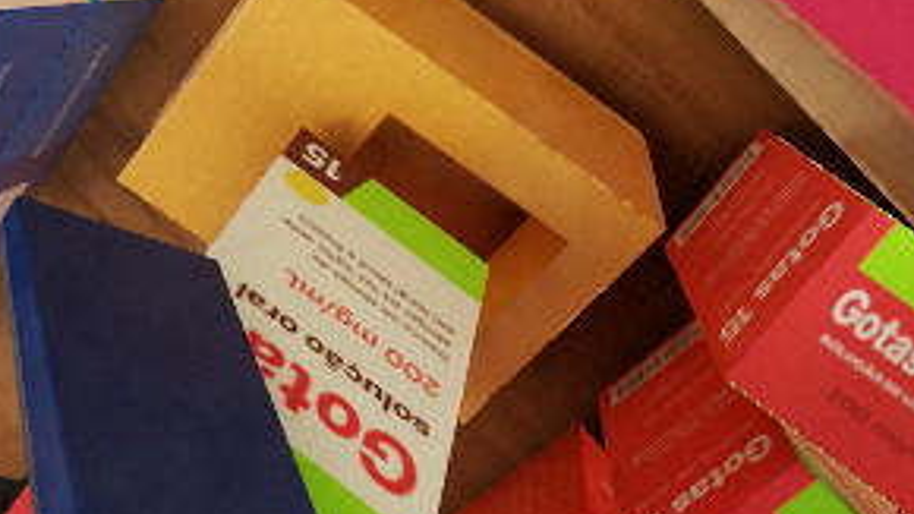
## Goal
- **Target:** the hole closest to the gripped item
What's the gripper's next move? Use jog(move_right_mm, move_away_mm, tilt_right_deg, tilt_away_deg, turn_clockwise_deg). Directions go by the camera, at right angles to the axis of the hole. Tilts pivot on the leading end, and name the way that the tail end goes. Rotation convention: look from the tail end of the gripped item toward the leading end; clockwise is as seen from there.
jog(13.4, 1.8, 5, 7, 2)
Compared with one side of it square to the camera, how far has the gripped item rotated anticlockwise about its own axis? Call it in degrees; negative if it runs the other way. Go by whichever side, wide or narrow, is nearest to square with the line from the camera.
-11
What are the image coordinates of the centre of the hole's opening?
x=421, y=241
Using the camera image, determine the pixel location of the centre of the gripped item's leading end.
x=340, y=262
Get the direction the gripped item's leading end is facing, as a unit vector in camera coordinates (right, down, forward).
[0.29, -0.25, 0.92]
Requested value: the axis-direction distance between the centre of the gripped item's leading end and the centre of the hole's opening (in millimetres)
15.9 mm
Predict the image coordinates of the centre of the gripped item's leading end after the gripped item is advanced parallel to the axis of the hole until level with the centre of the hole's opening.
x=351, y=218
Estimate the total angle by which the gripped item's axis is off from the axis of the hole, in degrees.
8°
